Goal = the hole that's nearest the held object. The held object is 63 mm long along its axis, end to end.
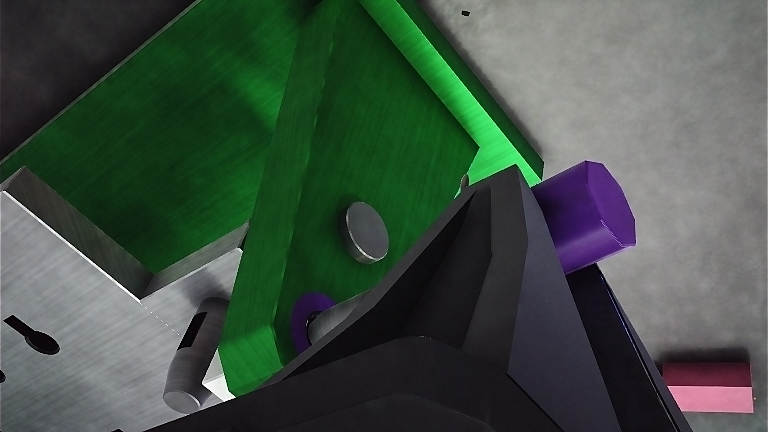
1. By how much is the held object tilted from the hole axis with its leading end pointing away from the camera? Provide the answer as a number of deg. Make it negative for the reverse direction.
0

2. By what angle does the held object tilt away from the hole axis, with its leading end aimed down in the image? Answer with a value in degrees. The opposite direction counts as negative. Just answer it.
0

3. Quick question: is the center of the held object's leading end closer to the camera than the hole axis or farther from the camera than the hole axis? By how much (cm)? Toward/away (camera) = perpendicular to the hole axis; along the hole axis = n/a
0.47 cm closer
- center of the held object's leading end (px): [318, 336]
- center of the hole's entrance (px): [323, 335]
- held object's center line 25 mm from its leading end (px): [418, 290]
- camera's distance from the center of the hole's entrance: 16.6 cm
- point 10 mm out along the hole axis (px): [360, 319]
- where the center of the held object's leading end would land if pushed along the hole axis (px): [308, 341]
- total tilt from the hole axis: 0 deg
